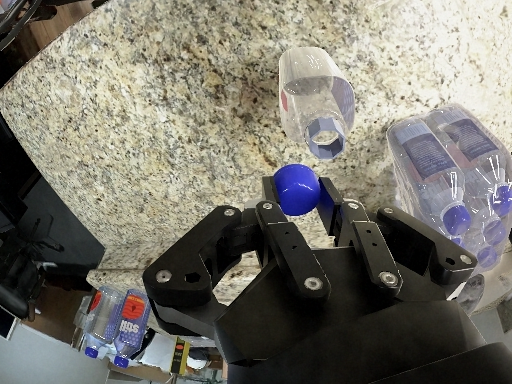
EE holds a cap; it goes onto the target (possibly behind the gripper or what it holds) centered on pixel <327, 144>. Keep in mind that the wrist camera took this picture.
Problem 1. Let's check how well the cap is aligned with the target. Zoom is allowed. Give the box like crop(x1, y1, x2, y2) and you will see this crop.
crop(210, 60, 370, 220)
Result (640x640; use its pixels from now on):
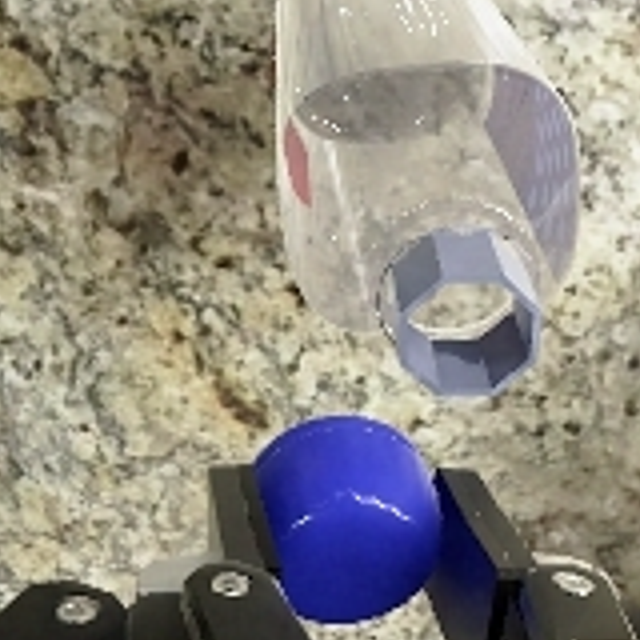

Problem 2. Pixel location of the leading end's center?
x=333, y=485

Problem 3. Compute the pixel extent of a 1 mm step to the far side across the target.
4.9

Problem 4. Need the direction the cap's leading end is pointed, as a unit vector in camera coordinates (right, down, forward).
[-0.04, -0.67, 0.74]

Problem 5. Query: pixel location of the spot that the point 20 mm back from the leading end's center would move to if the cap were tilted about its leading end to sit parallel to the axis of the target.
x=337, y=569

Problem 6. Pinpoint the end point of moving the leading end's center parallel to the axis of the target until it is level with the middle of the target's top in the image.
x=330, y=421

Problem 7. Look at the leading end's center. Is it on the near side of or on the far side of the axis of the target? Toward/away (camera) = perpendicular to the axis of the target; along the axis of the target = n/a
far side

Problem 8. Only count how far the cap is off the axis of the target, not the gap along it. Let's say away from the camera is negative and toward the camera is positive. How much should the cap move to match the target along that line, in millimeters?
+13.4 mm
